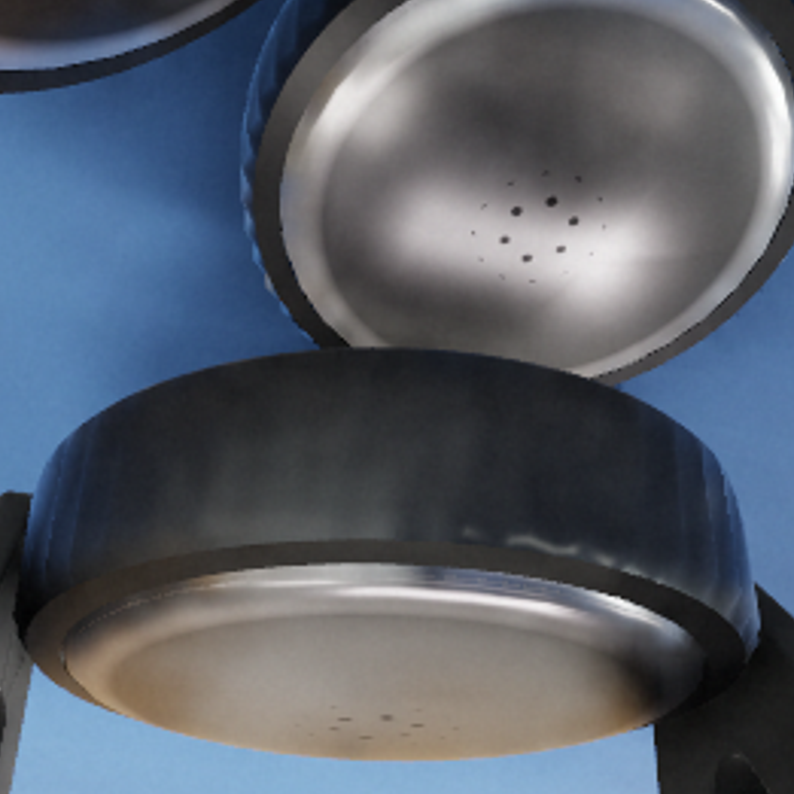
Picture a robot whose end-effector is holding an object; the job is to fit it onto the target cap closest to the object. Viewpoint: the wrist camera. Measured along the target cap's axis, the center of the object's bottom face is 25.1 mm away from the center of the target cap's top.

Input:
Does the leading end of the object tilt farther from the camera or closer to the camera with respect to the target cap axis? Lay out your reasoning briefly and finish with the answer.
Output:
Leading end at (376, 532)
10 mm back along its center line: (376, 646)
If it were straight, that would be at (382, 633)
The difference has a component of 15.7 px farther from the camera
At about 7.0 px/mm, that's 15.7 / 7.0 = 2.2 mm
Its rear end leans asin(2.2 / 10) = 13° that way, so its leading end points closer to the camera
So: closer
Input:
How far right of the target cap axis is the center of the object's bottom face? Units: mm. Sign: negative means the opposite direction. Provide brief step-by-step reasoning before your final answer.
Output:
Leading end at (376, 532), target cap at (539, 229)
Gap along the axis ≈ 25.1 mm
Pushed straight on, it lands at (363, 341)
Its miss has a component of 191.1 px left
Scale that way ≈ 10.18 px/mm
Offset = 191.1 / 10.18 = 18.8 mm
So: -18.8
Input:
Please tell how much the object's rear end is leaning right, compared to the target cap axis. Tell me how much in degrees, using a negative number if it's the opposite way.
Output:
-5
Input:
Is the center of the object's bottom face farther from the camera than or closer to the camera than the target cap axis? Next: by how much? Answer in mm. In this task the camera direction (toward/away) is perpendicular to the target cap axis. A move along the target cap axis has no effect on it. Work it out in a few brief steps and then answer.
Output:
Leading end at (376, 532), target cap at (539, 229)
Gap along the axis ≈ 25.1 mm
Pushed straight on, it lands at (363, 341)
Its miss has a component of 78.0 px farther from the camera
Scale that way ≈ 7.87 px/mm
Offset = 78.0 / 7.87 = 9.9 mm
So: 9.9 mm farther
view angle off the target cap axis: 37 degrees
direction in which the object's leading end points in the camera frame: [0.04, -0.85, 0.53]
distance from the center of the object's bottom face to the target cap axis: 21.2 mm
